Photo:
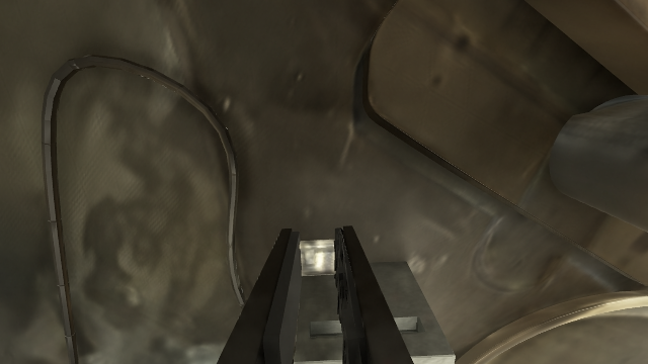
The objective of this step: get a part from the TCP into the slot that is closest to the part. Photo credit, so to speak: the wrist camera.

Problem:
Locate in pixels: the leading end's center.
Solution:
(319, 272)
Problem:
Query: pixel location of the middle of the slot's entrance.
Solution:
(330, 328)
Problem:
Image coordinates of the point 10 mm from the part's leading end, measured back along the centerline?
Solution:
(317, 249)
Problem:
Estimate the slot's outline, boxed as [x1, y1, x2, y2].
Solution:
[308, 319, 352, 337]
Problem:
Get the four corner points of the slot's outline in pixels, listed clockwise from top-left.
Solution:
(308, 321), (350, 319), (352, 335), (308, 337)
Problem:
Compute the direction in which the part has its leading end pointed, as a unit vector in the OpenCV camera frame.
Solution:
[0.04, 0.97, 0.24]
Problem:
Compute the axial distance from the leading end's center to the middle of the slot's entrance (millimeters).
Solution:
30 mm
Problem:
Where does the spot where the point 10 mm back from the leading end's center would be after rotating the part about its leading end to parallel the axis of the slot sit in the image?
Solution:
(317, 250)
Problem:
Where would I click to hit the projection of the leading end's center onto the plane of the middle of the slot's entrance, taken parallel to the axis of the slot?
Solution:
(322, 329)
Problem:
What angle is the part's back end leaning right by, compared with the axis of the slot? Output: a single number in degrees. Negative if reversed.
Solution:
0
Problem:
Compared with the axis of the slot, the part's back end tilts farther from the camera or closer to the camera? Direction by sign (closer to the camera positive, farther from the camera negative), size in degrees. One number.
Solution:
-6
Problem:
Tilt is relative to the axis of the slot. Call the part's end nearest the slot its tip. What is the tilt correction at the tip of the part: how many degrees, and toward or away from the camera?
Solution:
6° away from the camera
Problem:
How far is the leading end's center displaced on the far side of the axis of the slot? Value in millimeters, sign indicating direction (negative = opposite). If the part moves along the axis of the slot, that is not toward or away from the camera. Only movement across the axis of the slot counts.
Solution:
0
